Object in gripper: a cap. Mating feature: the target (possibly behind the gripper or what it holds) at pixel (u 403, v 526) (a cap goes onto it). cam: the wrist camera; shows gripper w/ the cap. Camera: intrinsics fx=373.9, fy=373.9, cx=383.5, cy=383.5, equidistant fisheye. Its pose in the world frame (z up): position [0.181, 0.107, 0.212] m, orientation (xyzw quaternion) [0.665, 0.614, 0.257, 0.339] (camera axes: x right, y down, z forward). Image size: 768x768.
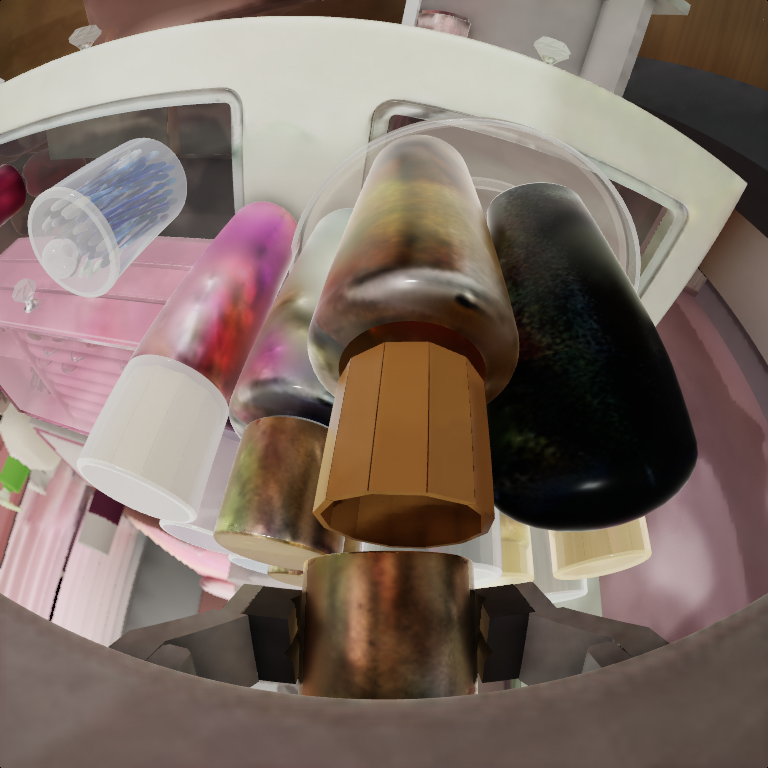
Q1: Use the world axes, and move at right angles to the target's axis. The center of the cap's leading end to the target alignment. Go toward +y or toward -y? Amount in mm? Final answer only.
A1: +y, 5 mm
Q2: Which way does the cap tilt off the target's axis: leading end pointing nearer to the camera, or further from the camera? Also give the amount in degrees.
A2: Nearer, 1.2°
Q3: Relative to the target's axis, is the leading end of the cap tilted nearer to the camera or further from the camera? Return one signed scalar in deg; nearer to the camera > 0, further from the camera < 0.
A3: 1.2
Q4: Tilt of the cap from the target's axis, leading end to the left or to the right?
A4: Left
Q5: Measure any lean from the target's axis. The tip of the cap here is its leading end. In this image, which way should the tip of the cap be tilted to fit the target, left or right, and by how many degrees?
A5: Right, 4.2 degrees
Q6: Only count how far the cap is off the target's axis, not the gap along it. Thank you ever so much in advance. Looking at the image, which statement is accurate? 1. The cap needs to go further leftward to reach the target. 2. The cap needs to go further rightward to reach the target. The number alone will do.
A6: 2
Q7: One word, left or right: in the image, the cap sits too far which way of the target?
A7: left
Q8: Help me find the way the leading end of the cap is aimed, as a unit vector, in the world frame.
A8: [-0.03, -0.07, -1.00]
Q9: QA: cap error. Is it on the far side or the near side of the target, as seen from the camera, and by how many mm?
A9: Far side, 22 mm
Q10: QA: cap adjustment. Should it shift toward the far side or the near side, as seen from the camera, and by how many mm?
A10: Near side, 22 mm
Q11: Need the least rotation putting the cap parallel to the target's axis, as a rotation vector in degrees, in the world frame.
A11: [4, -2, 0]
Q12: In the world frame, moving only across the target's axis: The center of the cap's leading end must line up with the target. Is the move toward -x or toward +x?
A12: -x
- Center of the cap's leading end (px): [388, 568]
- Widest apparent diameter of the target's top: 179 px
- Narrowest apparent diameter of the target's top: 57 px
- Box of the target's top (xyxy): [313, 492, 492, 548]
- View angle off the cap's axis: 79.7°
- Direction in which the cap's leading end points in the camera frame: [0.00, -0.78, 0.62]
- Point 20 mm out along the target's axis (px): [396, 631]
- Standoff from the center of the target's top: 4 mm
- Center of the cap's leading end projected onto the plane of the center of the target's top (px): [389, 552]
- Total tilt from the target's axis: 4.4°
